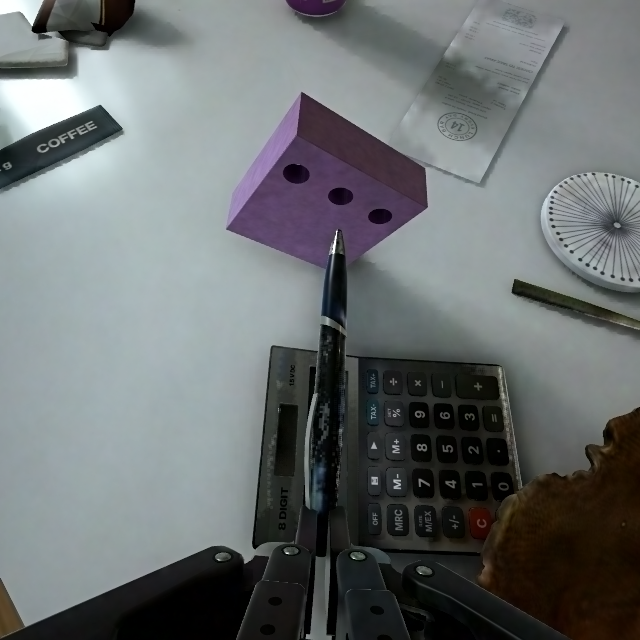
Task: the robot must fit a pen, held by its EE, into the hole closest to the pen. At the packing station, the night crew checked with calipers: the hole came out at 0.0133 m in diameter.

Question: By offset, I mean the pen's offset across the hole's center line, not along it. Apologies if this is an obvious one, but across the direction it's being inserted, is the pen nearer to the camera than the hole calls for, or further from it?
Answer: nearer

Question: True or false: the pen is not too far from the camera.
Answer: True

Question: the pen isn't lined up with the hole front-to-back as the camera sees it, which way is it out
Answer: forward, toward the camera

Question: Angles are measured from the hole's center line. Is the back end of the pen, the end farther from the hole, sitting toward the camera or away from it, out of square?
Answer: Away from it

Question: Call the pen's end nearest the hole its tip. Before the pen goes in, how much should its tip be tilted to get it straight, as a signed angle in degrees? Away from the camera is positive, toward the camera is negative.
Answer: +5°

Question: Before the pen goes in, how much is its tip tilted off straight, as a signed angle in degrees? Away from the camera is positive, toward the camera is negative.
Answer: -5°
